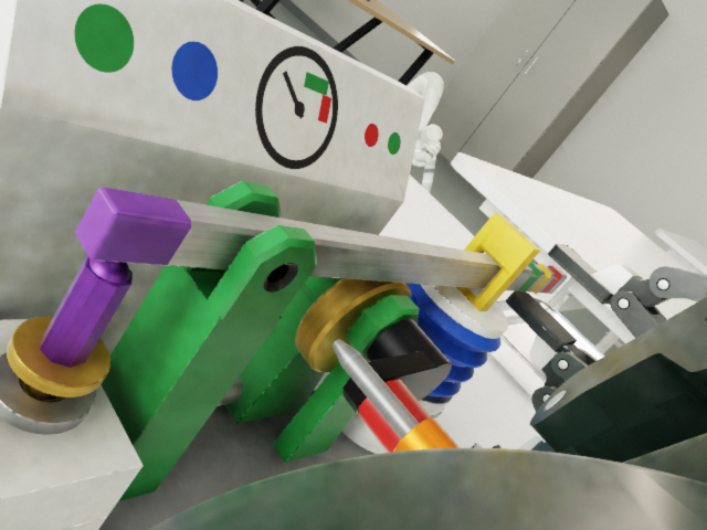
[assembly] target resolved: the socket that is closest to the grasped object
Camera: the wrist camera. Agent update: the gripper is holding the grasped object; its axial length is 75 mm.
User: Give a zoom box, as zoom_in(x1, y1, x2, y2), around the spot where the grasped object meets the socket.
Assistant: zoom_in(180, 220, 410, 450)
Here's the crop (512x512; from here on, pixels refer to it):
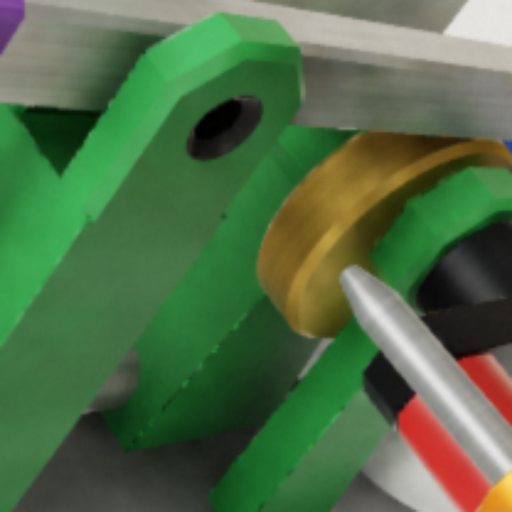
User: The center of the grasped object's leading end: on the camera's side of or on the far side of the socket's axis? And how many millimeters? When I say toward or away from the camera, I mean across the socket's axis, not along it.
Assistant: 18.3 mm to the far side
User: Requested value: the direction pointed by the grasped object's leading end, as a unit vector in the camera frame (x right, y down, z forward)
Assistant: [-0.60, -0.66, 0.45]
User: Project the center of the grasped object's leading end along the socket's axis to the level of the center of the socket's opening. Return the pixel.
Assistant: [277, 181]
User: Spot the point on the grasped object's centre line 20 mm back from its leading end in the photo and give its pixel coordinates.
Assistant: [449, 392]
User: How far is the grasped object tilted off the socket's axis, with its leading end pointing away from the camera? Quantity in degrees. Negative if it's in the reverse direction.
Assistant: -1
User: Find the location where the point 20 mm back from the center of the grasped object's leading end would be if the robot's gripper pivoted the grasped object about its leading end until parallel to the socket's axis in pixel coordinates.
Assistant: [443, 395]
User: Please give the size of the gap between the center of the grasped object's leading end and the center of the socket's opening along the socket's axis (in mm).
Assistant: 16.4
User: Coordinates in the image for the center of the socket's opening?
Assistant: [224, 128]
